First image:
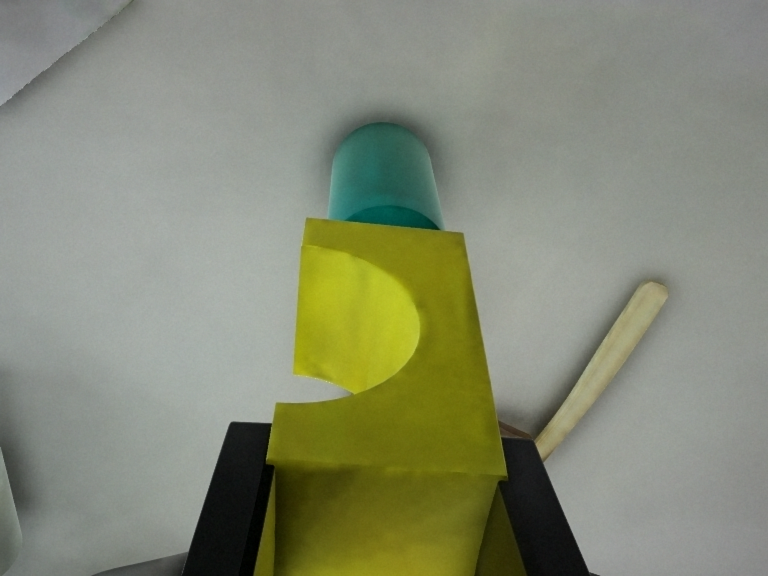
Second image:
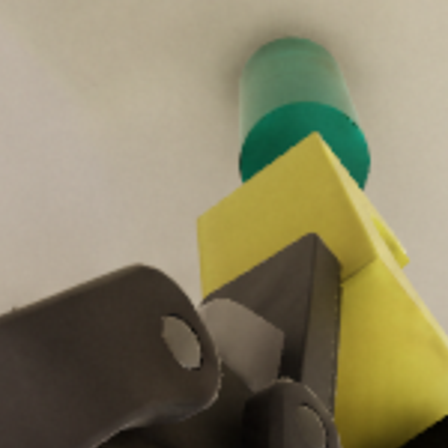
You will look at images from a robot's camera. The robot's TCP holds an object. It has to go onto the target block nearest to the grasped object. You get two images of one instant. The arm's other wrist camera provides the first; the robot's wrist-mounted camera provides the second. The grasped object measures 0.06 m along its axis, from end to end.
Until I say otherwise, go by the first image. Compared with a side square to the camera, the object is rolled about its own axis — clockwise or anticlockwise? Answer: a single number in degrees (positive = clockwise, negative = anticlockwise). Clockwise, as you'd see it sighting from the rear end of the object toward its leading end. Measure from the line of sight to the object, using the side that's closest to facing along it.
+6
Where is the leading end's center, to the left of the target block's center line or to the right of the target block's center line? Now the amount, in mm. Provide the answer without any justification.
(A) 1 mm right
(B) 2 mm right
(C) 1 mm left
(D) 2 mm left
D
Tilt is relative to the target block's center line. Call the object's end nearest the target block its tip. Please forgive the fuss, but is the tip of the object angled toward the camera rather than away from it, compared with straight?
Yes
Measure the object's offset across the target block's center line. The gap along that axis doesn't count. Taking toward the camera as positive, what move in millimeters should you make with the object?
-6 mm
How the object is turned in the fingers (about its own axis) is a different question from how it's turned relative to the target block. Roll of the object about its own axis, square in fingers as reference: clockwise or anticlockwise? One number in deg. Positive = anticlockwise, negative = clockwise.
-1
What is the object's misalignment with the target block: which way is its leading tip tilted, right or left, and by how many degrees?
Right, 2 degrees
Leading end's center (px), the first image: (377, 290)
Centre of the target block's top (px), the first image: (387, 265)
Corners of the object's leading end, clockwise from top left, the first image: (305, 216), (464, 231), (440, 355), (297, 343)
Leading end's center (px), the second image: (299, 230)
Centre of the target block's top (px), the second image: (305, 165)
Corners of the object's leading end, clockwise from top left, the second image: (194, 220), (315, 130), (399, 241), (283, 323)
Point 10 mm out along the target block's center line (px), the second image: (307, 182)
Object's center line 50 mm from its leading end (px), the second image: (339, 354)
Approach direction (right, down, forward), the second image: [0.01, -0.39, 0.92]
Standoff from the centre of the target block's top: 21 mm
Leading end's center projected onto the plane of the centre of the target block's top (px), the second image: (294, 191)
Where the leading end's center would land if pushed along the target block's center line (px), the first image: (374, 242)
